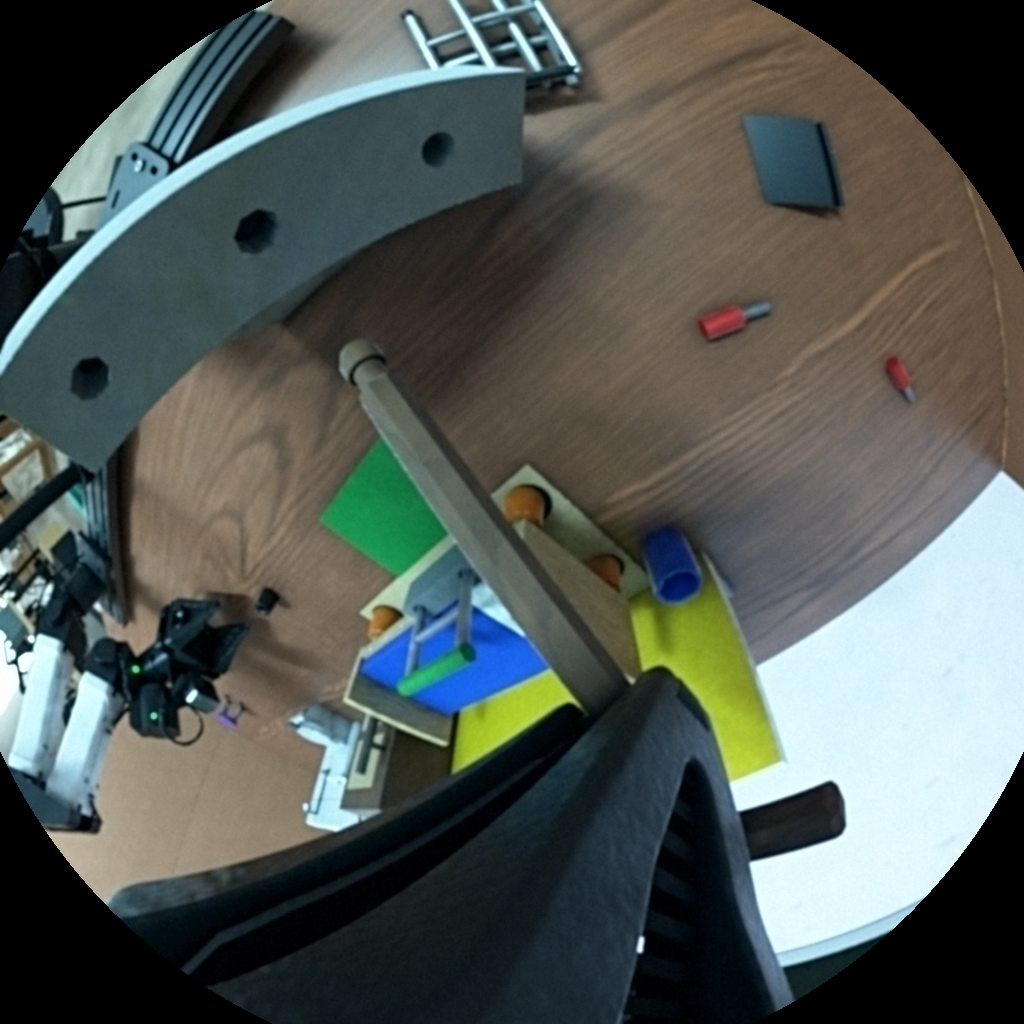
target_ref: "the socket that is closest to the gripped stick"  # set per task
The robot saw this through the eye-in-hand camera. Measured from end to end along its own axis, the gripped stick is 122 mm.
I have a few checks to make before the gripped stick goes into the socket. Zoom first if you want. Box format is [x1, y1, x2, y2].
[150, 150, 490, 490]
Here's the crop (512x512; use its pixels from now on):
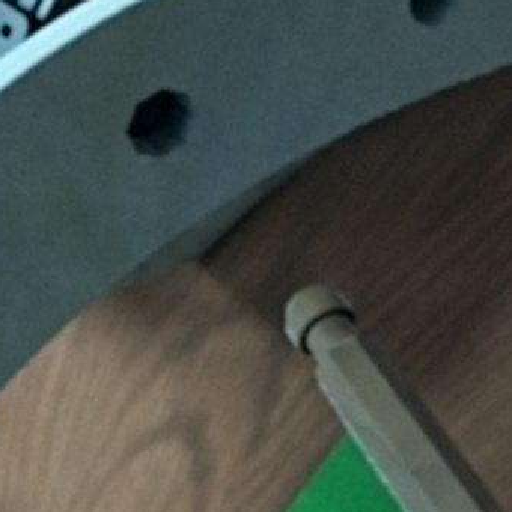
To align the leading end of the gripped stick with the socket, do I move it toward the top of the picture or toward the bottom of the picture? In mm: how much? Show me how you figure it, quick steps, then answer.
Leading end at (307, 302), socket at (162, 123)
Gap along the axis ≈ 66.2 mm
Pushed straight in, it lands at (162, 154)
Its miss has a component of 26.5 px toward the bottom of the picture
Scale that way ≈ 4.19 px/mm
Offset = 26.5 / 4.19 = 6.3 mm
Answer: up, 6.3 mm
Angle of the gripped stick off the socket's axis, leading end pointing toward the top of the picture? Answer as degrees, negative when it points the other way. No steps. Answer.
6
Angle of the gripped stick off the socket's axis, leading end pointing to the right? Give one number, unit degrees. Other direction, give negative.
6
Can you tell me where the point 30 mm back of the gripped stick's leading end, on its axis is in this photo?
(434, 485)
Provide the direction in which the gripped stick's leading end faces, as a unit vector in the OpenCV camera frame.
[-0.60, -0.79, 0.14]
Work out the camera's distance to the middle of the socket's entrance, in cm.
13.1 cm
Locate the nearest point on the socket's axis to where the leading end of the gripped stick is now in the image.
(310, 255)
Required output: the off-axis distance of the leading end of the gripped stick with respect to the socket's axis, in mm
6.9 mm
